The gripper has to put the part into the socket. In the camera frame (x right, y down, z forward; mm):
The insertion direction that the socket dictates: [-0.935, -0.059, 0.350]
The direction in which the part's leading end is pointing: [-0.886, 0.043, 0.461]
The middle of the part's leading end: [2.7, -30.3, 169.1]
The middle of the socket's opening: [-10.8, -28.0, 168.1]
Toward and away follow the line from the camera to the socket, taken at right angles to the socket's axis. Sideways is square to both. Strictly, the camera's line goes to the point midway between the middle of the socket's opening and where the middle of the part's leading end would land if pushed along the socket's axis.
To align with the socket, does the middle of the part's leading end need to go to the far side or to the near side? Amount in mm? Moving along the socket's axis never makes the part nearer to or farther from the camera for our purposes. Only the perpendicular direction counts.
near side, 6 mm

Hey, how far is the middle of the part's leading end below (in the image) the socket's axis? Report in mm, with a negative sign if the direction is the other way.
-2

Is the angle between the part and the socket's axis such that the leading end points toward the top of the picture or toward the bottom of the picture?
down

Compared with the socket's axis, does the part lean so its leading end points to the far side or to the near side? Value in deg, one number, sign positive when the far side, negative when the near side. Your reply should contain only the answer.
6
